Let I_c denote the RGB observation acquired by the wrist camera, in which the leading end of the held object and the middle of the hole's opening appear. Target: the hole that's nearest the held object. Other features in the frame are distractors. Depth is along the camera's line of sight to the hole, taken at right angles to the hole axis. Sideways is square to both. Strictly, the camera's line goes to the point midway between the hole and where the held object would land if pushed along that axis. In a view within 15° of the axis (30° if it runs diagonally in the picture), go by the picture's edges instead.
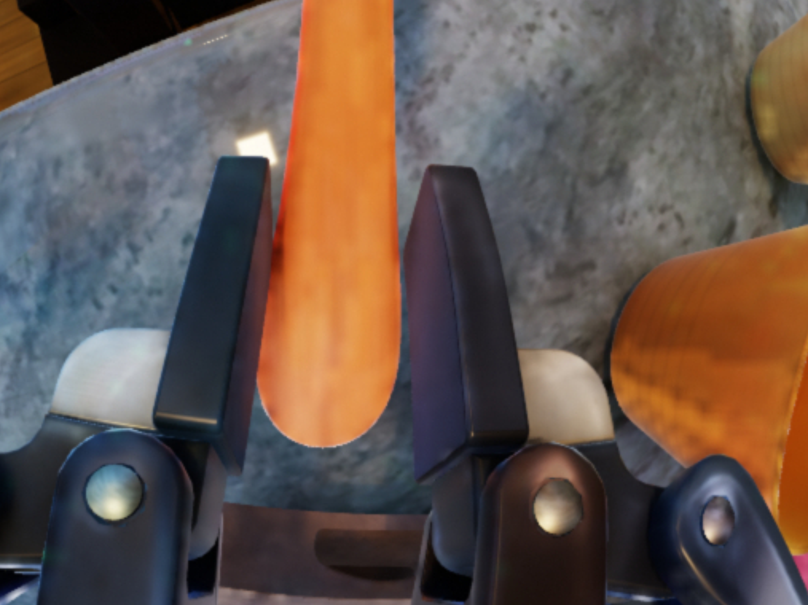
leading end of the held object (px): (316, 437)
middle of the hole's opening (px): (379, 555)
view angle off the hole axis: 25°
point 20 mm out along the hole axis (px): (400, 518)
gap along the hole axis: 3.48 cm
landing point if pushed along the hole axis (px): (300, 517)
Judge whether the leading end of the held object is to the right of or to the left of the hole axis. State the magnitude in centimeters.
left, 2.04 cm
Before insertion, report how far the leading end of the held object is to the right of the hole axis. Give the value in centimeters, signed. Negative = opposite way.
-2.04
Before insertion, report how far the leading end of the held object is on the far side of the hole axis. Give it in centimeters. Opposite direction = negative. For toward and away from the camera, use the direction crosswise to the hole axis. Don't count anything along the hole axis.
+0.37
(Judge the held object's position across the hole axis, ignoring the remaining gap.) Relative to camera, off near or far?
Far
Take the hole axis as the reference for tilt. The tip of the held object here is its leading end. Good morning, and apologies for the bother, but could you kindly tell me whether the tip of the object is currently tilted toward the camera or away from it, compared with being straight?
Toward
